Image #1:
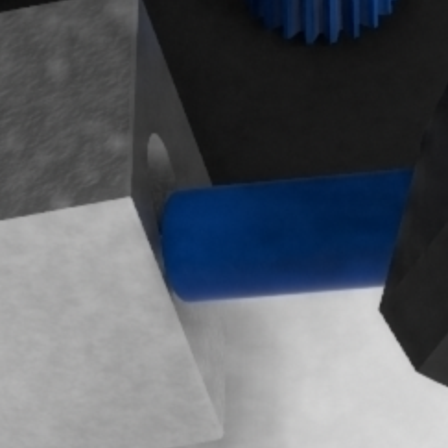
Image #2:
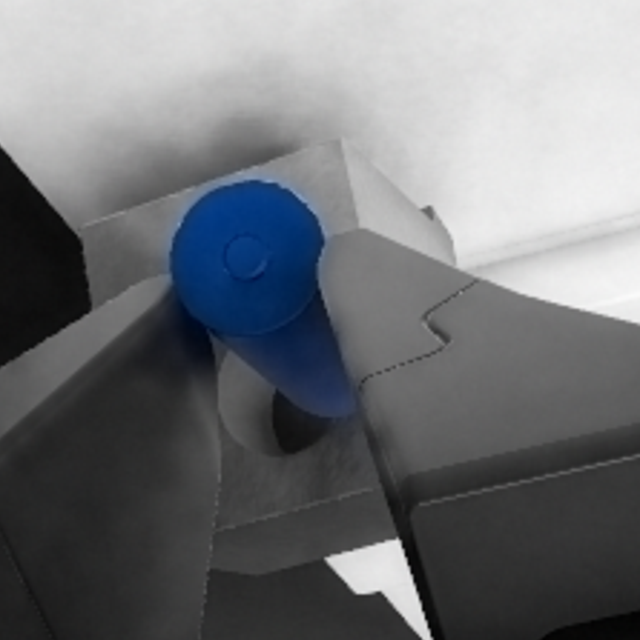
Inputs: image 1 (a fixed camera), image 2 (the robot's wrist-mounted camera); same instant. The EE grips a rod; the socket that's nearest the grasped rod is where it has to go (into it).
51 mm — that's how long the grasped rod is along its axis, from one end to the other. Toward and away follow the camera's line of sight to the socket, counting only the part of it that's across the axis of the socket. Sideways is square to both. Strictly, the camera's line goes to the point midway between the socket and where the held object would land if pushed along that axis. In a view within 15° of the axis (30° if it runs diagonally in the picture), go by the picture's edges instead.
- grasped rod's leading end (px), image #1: (178, 247)
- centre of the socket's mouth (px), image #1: (166, 200)
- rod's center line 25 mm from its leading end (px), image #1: (363, 231)
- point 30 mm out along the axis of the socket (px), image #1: (394, 158)
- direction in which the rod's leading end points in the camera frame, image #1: [-0.92, 0.08, 0.38]
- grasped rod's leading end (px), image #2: (333, 358)
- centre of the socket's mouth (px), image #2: (280, 385)
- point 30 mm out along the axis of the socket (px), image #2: (169, 334)
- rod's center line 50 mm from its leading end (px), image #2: (247, 256)
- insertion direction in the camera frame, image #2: [0.34, 0.24, 0.91]
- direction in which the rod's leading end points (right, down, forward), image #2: [0.14, 0.23, 0.96]
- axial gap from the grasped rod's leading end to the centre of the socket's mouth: 1.6 mm
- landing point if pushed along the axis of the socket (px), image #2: (337, 361)
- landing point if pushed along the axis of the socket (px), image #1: (166, 249)

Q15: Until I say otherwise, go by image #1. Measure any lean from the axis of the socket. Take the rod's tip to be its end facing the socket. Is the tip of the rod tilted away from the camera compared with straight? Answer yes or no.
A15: yes

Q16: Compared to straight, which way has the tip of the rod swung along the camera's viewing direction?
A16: Away from the camera

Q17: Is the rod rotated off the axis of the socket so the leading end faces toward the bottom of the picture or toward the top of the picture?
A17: up

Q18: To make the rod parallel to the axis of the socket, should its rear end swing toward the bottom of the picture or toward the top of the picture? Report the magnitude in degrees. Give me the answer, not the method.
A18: up, 4.9°

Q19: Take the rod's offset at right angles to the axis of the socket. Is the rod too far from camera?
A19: No

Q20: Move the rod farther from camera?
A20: Yes
